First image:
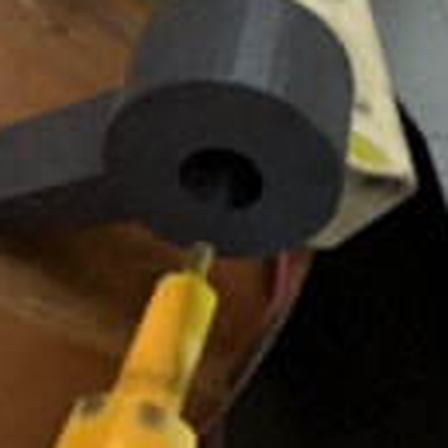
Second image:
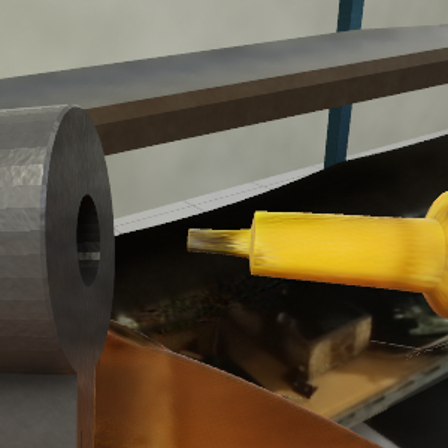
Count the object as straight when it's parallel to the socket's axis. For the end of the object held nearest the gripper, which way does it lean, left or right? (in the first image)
left
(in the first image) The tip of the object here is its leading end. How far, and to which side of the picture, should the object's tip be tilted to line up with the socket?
6° to the left
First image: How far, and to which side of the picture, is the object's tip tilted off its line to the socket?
6° to the right
